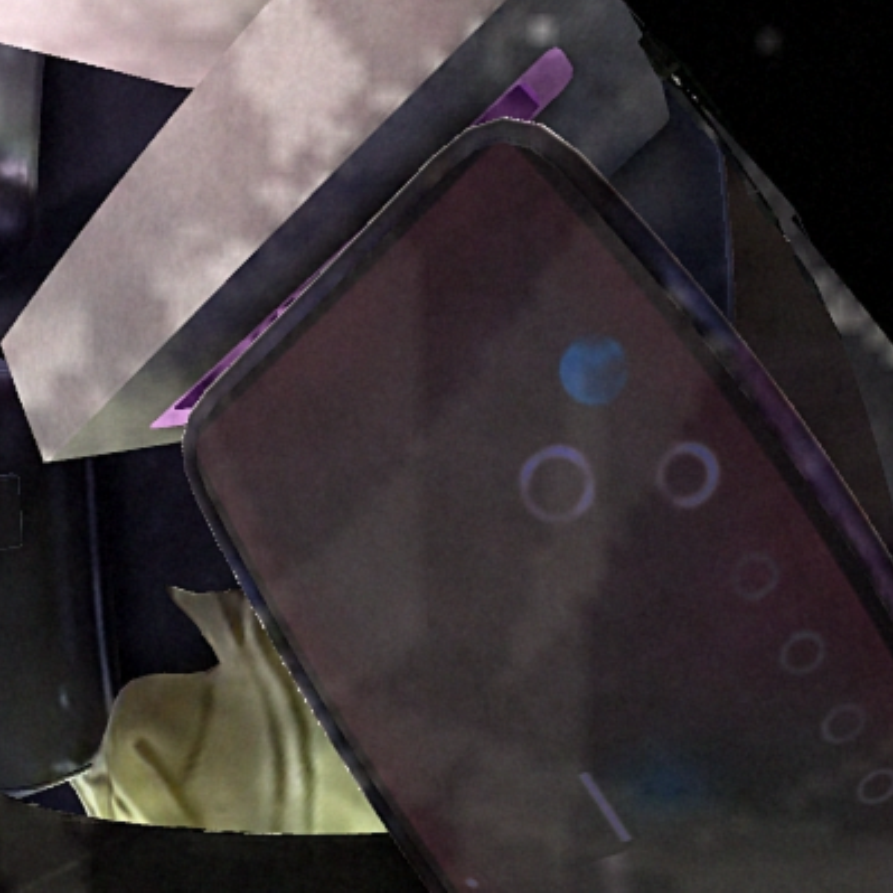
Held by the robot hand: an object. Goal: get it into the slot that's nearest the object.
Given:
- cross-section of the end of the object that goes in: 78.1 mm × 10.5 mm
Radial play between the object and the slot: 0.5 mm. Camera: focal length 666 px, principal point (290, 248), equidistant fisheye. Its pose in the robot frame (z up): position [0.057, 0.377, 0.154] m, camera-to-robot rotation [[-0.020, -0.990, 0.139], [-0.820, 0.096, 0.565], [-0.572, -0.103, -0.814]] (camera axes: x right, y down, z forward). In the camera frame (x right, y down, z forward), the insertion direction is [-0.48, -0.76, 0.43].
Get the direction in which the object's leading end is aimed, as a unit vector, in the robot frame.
[0.80, 0.60, -0.05]
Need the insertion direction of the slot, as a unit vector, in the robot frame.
[0.82, 0.57, 0.00]
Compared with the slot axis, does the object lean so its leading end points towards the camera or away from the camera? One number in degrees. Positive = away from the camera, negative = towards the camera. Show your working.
Leading end at (324, 285)
50 mm back along its center line: (518, 581)
If it were straight, that would be at (513, 581)
The difference has a component of 3.5 px towards the camera
At about 1.12 px/mm, that's 3.5 / 1.12 = 3.1 mm
Its rear end leans asin(3.1 / 50) = 4° that way, so its leading end points away from the camera
So: 4
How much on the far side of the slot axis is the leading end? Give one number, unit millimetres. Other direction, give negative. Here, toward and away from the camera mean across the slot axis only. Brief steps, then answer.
Leading end at (324, 285), slot at (342, 272)
Gap along the axis ≈ 1.8 mm
Pushed straight in, it lands at (317, 275)
Its miss has a component of 10.8 px towards the camera
Scale that way ≈ 2.49 px/mm
Offset = 10.8 / 2.49 = 4.3 mm
So: -4.3
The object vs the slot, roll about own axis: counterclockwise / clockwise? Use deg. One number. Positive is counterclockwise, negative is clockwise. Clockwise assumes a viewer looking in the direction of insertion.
1
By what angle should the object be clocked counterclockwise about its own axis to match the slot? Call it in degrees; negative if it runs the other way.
-1
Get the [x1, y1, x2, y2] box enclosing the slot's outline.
[169, 78, 544, 410]
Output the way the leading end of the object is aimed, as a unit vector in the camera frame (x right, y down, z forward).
[-0.47, -0.73, 0.49]
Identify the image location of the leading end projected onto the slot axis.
(348, 281)
